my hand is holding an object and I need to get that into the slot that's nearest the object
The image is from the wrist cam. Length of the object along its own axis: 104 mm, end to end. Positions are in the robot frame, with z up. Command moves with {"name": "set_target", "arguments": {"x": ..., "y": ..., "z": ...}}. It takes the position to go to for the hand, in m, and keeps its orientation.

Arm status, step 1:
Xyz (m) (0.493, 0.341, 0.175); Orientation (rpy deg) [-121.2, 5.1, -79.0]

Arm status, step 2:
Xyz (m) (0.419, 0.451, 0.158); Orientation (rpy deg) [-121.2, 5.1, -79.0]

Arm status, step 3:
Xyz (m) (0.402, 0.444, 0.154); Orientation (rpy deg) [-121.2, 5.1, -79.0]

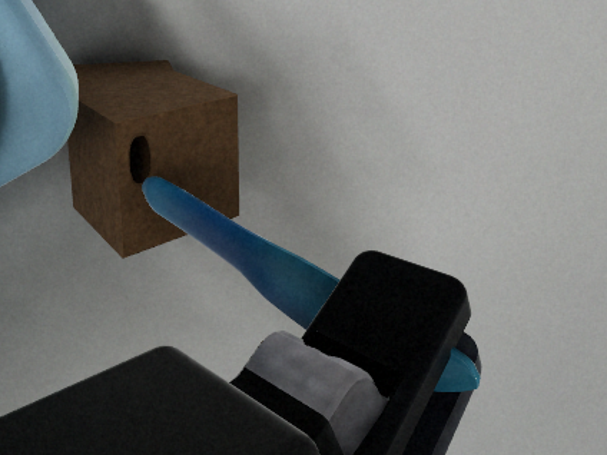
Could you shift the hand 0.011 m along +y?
{"name": "set_target", "arguments": {"x": 0.402, "y": 0.455, "z": 0.154}}

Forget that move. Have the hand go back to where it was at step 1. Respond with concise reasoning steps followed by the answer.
Now at (0.402, 0.444, 0.154)
Move by (0.091, -0.103, 0.021)
x: 0.402 + 0.091 = 0.493
y: 0.444 - 0.103 = 0.341
z: 0.154 + 0.021 = 0.175
Final answer: {"name": "set_target", "arguments": {"x": 0.493, "y": 0.341, "z": 0.175}}
